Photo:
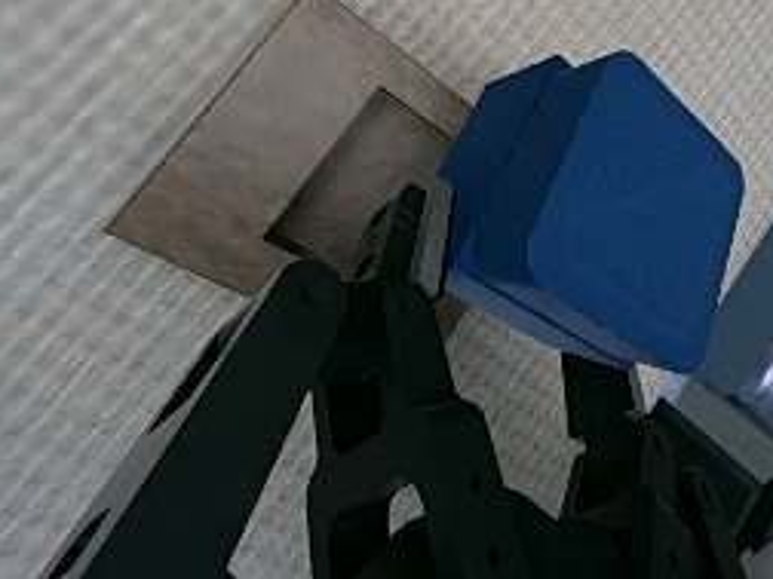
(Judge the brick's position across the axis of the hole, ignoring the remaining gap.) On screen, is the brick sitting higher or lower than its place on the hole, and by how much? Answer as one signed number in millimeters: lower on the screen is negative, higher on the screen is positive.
+2.4 mm

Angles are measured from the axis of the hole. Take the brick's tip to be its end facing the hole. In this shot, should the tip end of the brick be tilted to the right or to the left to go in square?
It should be tilted to the right.

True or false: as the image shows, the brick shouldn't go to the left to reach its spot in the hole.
False

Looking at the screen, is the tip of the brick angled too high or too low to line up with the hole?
Too low

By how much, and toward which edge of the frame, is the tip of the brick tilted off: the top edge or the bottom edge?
14° toward the bottom edge
